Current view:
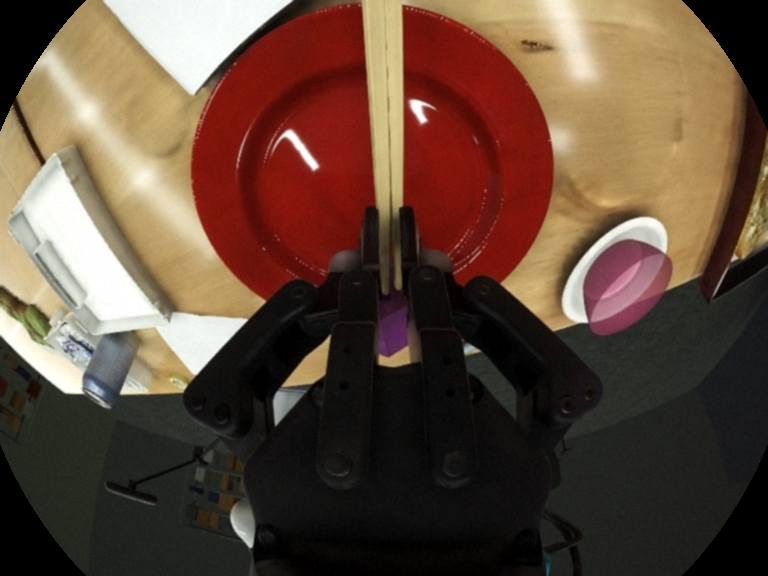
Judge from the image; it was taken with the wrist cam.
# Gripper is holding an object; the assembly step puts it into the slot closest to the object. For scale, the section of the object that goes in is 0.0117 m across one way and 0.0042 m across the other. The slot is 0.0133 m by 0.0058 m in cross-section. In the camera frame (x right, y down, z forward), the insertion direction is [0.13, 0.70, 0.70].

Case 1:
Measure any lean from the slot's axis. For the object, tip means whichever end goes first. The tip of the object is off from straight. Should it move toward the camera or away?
toward
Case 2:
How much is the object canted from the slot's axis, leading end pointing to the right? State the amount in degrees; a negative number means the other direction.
-5.5
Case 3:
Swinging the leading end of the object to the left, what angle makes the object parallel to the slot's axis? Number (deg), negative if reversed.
-5.5
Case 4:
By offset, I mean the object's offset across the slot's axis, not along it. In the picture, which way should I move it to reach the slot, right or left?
left
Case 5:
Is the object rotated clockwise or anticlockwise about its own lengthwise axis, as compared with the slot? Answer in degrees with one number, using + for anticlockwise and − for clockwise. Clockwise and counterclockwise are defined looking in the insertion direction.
23.0
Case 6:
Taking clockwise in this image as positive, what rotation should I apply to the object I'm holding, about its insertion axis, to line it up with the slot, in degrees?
+23.0°
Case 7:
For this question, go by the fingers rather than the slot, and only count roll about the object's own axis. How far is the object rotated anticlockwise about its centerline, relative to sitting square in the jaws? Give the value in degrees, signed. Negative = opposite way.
25.7
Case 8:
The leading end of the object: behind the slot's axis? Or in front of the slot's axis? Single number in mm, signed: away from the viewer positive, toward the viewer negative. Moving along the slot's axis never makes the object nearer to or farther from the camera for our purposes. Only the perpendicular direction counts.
0.5
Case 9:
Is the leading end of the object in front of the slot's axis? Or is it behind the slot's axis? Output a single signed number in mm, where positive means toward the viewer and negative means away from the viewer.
-0.5
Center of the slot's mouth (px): (378, 297)
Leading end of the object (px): (391, 289)
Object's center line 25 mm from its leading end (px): (391, 254)
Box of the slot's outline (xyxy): [367, 293, 390, 302]
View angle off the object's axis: 43.9°
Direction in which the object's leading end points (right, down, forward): [0.04, 0.70, 0.72]
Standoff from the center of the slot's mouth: 3.7 mm
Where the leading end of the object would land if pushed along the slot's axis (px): (392, 294)
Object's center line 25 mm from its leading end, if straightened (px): (385, 254)
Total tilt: 5.8°
